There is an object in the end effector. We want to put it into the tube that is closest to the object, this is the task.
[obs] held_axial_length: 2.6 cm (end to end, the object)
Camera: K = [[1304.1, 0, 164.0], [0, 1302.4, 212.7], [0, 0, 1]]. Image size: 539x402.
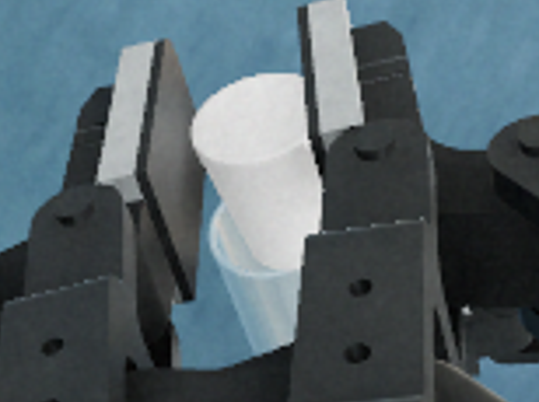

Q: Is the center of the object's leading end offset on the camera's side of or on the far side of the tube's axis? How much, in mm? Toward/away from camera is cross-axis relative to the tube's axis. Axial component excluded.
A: 8 mm to the camera's side

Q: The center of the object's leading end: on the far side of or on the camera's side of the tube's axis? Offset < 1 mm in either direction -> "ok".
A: camera's side

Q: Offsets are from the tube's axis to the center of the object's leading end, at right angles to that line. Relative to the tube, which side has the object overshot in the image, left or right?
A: Right

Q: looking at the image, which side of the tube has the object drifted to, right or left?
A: right

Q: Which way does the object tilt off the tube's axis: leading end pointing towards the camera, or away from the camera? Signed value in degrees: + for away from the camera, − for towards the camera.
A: -9

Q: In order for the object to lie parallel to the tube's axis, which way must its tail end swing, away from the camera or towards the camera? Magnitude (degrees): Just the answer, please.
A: 9 degrees towards
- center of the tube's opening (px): (268, 223)
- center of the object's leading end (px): (297, 239)
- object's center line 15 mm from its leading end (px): (275, 170)
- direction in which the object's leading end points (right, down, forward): [0.29, 0.71, 0.64]
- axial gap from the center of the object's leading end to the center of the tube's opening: 4 mm
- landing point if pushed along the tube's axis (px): (302, 253)
